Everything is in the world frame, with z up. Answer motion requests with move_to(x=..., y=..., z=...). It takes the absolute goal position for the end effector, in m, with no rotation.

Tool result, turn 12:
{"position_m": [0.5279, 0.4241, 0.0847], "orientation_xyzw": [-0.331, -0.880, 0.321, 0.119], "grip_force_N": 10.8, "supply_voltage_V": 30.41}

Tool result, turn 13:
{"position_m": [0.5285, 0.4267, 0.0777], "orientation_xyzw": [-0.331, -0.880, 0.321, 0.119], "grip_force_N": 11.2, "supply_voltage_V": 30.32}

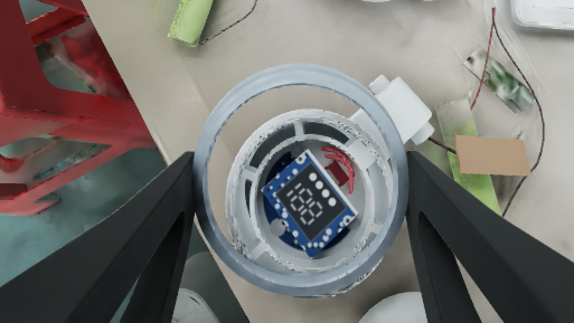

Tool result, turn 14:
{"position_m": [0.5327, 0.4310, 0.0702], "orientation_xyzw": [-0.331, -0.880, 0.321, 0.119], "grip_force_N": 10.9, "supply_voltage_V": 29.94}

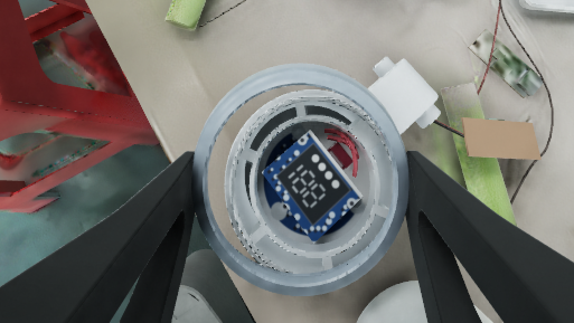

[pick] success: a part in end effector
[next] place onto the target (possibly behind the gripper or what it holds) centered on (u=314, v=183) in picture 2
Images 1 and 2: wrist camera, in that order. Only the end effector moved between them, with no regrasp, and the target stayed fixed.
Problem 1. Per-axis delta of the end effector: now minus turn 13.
[0.0042, 0.0043, -0.0075]
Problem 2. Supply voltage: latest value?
29.94 V
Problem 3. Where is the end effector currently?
[0.5327, 0.4310, 0.0702]
